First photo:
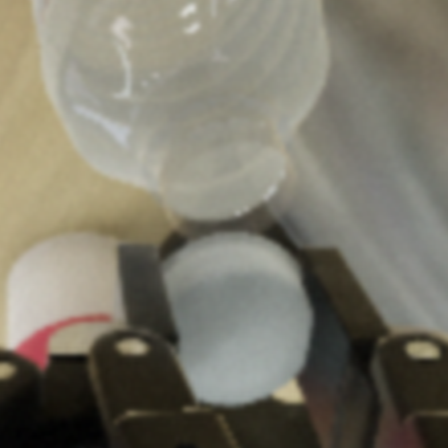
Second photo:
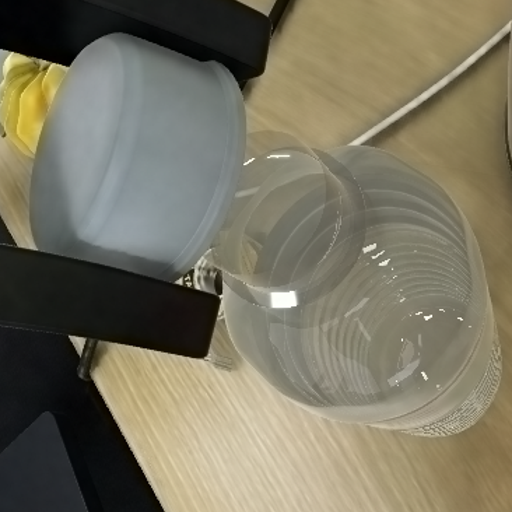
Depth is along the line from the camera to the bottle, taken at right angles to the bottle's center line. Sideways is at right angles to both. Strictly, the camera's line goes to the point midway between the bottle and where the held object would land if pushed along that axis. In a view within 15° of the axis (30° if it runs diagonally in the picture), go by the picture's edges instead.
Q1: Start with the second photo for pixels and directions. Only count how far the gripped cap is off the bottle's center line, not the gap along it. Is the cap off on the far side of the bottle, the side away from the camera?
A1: No
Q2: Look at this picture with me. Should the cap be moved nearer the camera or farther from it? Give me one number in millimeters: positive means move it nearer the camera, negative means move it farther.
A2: -6 mm
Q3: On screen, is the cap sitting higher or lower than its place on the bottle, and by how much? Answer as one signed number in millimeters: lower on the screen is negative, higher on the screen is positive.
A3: -4 mm
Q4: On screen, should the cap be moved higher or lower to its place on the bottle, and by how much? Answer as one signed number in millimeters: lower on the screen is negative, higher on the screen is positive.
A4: +4 mm
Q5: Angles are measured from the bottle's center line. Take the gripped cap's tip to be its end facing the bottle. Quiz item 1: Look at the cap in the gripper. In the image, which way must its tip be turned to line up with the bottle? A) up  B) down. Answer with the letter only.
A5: B
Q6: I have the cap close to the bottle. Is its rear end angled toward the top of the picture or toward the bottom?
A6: Bottom
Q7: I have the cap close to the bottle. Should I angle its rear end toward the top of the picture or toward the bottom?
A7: Top
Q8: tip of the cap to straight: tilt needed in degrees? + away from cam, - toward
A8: +14°
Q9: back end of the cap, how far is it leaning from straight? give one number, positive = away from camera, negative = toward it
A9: +14°
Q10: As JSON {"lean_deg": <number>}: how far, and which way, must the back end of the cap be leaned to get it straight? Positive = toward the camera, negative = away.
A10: {"lean_deg": 14}
